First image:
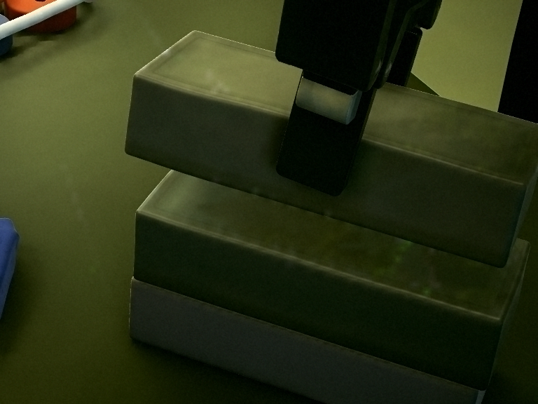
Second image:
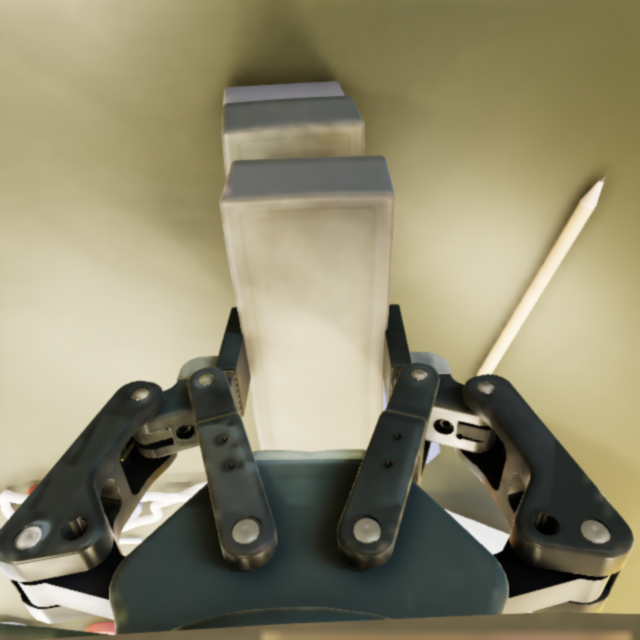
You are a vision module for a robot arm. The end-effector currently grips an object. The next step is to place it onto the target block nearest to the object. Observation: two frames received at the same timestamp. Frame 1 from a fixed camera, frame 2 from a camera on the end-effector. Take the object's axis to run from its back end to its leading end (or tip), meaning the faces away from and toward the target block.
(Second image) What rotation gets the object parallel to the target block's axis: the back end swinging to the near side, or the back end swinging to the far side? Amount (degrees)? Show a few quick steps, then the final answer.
If it were straight, the object would be seen about 39° from end-on
It's seen about 38° from end-on
Its back end leans 39 - 38 = 1° to the near side, so its leading end points to the far side
=> Far side, 1°
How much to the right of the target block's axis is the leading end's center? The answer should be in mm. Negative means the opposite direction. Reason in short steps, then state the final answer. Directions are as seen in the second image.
Leading end at [315, 308], target block at [301, 275]
Gap along the axis ≈ 18.4 mm
Pushed straight on, it lands at [310, 281]
Its miss has a component of 8.0 px right
Scale that way ≈ 2.37 px/mm
Offset = 8.0 / 2.37 = 3.4 mm
=> 3.4
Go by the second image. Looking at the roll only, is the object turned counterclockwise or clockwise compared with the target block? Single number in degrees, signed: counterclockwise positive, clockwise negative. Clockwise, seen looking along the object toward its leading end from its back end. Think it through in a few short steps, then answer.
Across its leading end, its midline runs from [252, 310] to [378, 306]
Matched to the target block, that would run from [252, 310] to [378, 307]
So it's rolled about 1° counterclockwise
=> 1
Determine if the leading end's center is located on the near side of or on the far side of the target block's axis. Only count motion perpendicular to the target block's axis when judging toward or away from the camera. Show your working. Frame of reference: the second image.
The second image: leading end at [315, 308], target block at [301, 275]
The first image: leading end at [329, 182], target block at [336, 225]
Let g be the gap along the axis, d the offset away from the second image's camera, and s the offset to the right in the second image
s ≈ 3.4 mm
In the second image it looks 13.7 mm out along the axis: 0.58 g + 0.81 d - 0.01 s = 13.7
In the first image it looks 13.7 mm out along the axis: 0.83 g + 0.08 d - 0.55 s = 13.7
Solving: g = 18.4 mm, d = 3.8 mm
=> Far side
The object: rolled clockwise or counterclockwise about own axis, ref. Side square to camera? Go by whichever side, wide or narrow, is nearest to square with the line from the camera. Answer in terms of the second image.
Counterclockwise
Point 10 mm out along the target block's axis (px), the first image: [339, 201]
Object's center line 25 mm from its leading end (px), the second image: [315, 351]
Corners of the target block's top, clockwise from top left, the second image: [218, 130], [365, 120], [358, 374], [256, 384]
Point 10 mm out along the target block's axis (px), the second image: [303, 289]
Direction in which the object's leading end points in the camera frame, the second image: [-0.01, -0.63, 0.77]
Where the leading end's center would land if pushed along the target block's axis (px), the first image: [322, 228]
